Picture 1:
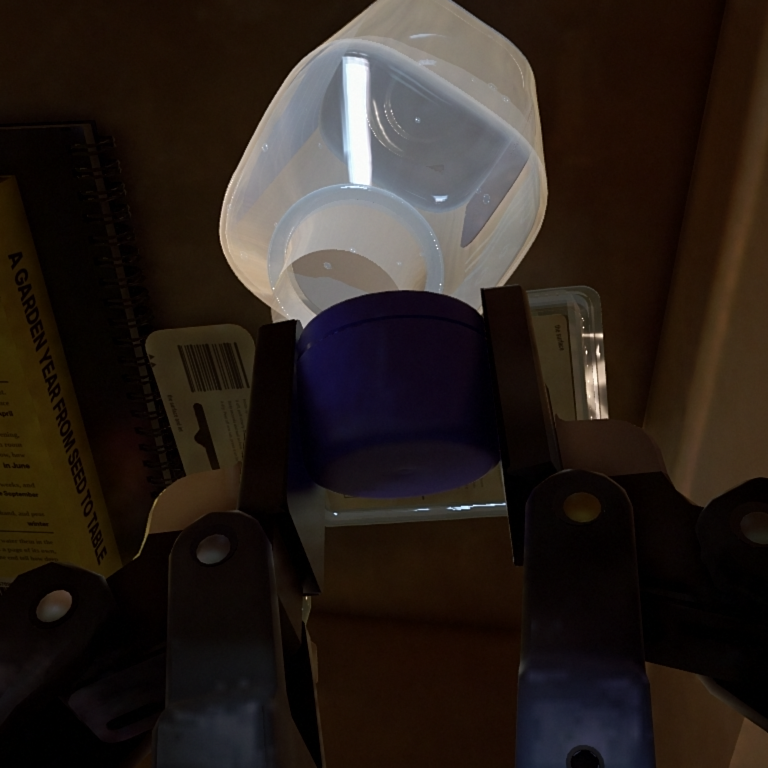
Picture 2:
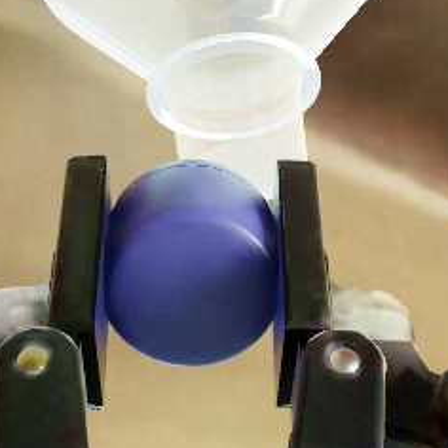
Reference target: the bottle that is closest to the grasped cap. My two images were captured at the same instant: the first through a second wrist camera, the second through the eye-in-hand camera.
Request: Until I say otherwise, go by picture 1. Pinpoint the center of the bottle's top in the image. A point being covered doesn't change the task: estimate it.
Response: (337, 314)
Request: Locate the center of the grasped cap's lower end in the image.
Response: (392, 337)
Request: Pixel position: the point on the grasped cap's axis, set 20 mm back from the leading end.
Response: (403, 459)
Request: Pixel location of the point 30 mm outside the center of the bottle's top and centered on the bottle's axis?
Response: (298, 406)
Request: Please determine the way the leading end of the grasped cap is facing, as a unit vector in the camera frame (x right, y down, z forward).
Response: [-0.08, -0.91, 0.42]
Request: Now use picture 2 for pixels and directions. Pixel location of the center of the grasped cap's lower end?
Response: (191, 234)
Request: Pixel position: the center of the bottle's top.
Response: (245, 174)
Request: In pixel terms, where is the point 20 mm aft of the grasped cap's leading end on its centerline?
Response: (191, 288)
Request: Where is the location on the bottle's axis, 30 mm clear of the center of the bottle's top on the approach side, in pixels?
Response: (267, 326)
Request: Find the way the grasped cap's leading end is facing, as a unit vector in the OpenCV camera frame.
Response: [-0.06, -0.40, 0.92]
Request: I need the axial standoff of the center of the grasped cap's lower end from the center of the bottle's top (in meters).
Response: 0.0112 m
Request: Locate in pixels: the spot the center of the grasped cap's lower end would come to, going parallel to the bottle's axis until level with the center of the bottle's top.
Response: (185, 179)
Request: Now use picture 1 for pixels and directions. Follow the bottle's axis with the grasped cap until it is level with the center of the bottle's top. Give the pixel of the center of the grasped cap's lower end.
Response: (400, 306)
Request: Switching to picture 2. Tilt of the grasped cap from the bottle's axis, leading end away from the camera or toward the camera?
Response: Away
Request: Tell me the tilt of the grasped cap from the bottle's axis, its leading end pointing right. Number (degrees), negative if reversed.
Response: 2
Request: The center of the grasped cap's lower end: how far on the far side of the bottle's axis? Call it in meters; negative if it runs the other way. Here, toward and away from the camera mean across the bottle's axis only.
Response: -0.0007
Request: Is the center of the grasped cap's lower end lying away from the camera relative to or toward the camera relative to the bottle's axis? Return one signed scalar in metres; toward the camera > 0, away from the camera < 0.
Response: 0.0007
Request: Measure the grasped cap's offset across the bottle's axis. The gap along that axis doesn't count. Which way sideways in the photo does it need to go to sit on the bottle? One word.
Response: right
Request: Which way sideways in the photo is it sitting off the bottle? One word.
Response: left
